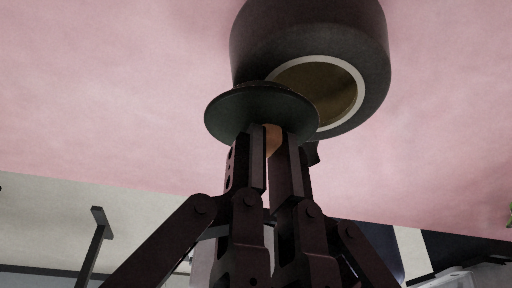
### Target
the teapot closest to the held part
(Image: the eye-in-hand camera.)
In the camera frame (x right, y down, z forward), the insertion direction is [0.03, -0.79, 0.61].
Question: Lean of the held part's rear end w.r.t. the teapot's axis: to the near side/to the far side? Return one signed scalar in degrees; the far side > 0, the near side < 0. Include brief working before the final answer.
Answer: Leading end at [261, 105]
10 mm back along its center line: [261, 121]
If it were straight, that would be at [261, 119]
The difference has a component of 2.0 px to the far side
At about 1.29 px/mm, that's 2.0 / 1.29 = 1.6 mm
Its rear end leans asin(1.6 / 10) = 9° that way, so its leading end points to the near side
Answer: 9
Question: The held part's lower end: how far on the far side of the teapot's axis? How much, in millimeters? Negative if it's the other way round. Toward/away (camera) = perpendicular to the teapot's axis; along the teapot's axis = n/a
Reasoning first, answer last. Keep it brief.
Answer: Leading end at [261, 105], teapot at [310, 99]
Gap along the axis ≈ 5.9 mm
Pushed straight in, it lands at [262, 98]
Its miss has a component of 4.1 px to the near side
Scale that way ≈ 1.31 px/mm
Offset = 4.1 / 1.31 = 3.1 mm
Answer: -3.1
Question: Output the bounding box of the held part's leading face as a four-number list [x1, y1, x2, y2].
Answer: [223, 80, 300, 126]
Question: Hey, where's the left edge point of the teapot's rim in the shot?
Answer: [264, 102]
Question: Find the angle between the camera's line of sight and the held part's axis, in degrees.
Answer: 54°
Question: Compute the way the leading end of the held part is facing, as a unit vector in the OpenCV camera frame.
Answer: [0.04, -0.88, 0.48]
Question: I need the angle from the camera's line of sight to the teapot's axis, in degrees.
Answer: 44°
